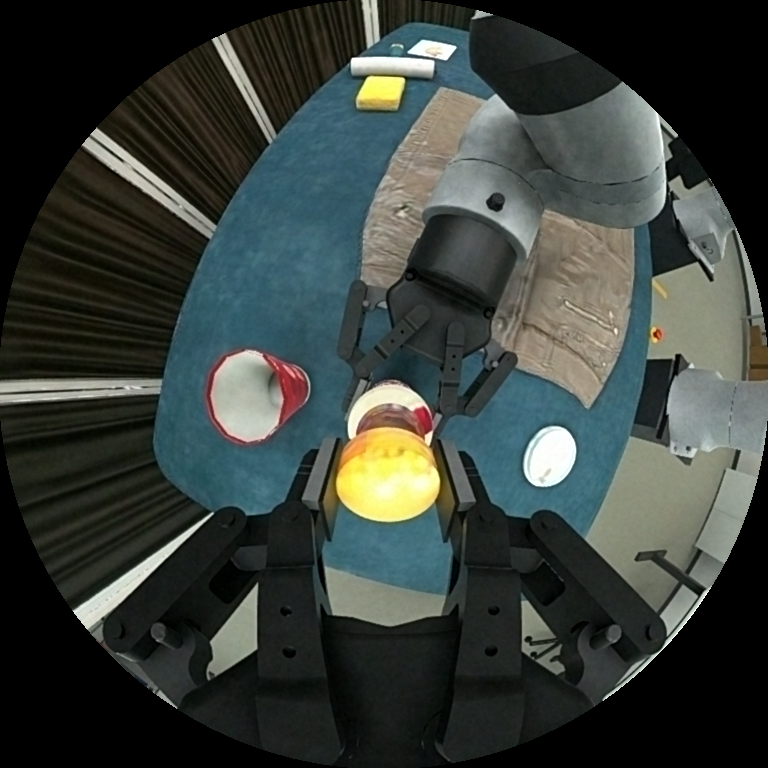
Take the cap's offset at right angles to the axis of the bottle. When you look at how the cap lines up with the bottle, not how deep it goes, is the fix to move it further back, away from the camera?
No
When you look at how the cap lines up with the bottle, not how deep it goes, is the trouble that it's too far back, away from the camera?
Yes
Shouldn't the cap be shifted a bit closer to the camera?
Yes
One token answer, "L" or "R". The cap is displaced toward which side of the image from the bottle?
L
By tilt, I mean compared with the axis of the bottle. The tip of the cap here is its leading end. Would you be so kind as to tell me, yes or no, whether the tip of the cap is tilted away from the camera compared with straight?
No
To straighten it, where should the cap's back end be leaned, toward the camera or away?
It should be leaned toward the camera.
